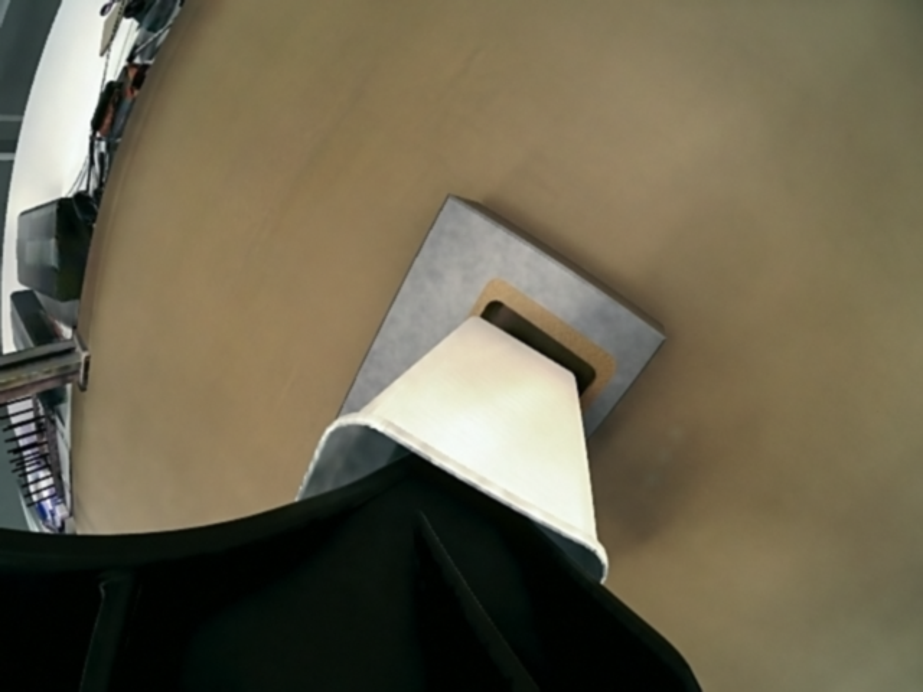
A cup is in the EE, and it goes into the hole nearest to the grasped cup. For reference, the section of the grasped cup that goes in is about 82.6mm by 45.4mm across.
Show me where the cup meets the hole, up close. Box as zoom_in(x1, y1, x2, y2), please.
zoom_in(280, 220, 690, 630)
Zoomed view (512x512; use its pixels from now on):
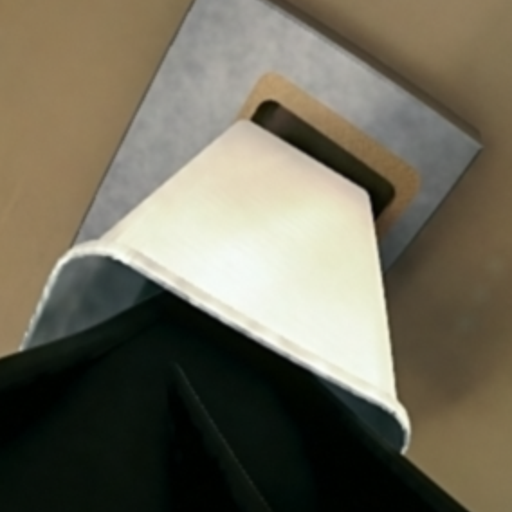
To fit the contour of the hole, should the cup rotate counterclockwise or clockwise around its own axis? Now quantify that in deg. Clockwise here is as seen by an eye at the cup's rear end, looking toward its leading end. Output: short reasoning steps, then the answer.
Across its leading end, its midline runs from [177, 224] to [299, 297]
Matched to the hole, that would run from [178, 223] to [299, 297]
So it's rolled about 1° counterclockwise
Answer: 1° clockwise
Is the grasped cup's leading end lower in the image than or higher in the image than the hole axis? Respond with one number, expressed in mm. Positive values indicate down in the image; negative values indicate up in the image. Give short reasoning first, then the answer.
Leading end at [239, 261], hole at [258, 250]
Gap along the axis ≈ 7.6 mm
Pushed straight in, it lands at [248, 253]
Its miss has a component of 4.8 px down in the image
Scale that way ≈ 2.91 px/mm
Offset = 4.8 / 2.91 = 1.6 mm
Answer: 1.6
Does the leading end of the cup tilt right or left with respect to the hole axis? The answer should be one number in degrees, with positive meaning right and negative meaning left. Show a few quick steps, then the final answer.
Leading end at [239, 261]
30 mm back along its center line: [216, 313]
If it were straight, that would be at [195, 301]
The difference has a component of 19.7 px right
At about 3.52 px/mm, that's 19.7 / 3.52 = 5.6 mm
Its rear end leans asin(5.6 / 30) = 11° that way, so its leading end points left
Answer: -11
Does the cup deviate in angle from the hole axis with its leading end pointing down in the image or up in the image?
Up
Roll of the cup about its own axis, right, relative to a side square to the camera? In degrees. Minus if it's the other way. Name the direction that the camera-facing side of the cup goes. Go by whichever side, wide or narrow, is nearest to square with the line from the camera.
8
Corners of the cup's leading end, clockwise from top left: [240, 113], [374, 194], [237, 377], [127, 313]
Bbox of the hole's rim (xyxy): [145, 93, 401, 377]
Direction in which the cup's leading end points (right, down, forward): [0.22, -0.29, 0.93]
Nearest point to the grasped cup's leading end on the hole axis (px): [249, 258]
